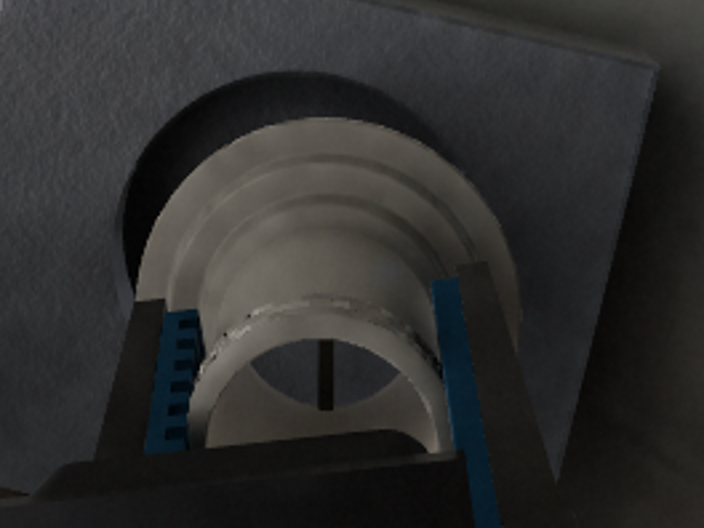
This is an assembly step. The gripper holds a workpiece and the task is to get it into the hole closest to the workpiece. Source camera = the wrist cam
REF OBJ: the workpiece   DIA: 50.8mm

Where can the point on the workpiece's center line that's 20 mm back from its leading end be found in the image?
(325, 352)

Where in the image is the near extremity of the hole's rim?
(315, 71)

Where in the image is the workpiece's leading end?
(327, 307)

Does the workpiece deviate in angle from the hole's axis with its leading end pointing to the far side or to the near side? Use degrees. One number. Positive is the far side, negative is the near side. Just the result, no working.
1

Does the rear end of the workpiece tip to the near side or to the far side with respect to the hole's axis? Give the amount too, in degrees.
near side, 1°

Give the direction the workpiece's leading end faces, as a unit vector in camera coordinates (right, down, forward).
[0.08, -0.04, 1.00]

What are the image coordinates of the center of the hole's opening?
(297, 256)

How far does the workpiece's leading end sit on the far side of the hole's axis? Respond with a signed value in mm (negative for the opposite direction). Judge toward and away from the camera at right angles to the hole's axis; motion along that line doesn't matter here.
0.5

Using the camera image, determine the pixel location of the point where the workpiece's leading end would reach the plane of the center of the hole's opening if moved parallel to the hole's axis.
(329, 263)
